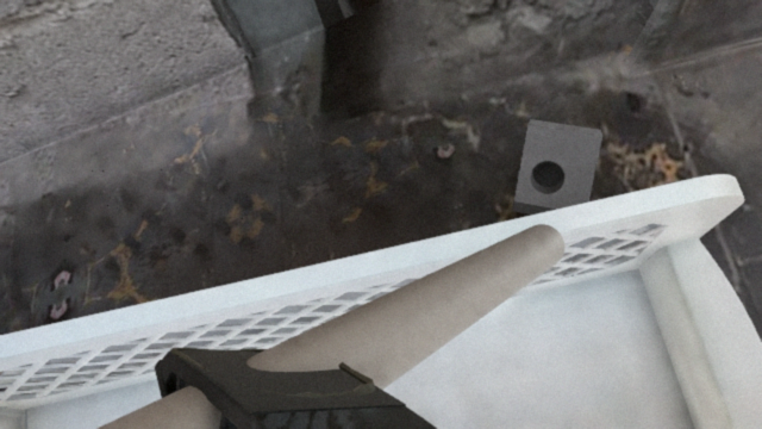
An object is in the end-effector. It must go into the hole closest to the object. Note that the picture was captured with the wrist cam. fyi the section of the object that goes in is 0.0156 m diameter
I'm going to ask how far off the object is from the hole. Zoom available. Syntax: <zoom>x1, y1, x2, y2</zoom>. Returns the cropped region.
<zoom>430, 160, 660, 390</zoom>
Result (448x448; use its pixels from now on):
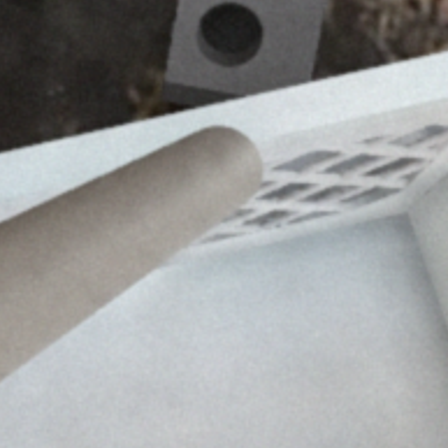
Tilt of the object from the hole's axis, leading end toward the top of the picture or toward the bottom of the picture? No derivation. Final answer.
Down
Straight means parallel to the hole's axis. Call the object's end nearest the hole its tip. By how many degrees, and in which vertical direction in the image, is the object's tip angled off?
5° down
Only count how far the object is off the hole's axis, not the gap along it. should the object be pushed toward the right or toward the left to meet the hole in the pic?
toward the left
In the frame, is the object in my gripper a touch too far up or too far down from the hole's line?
down
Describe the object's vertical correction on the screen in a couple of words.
Move it up
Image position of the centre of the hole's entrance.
(229, 34)
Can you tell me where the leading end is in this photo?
(220, 167)
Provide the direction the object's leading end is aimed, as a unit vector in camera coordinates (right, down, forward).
[0.48, -0.12, 0.87]
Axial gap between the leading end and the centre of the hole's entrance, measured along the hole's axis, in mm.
Unclear when looking along the axis: probably 90 to 127 mm. A side view would help.
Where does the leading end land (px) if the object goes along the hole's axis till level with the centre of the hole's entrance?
(237, 46)
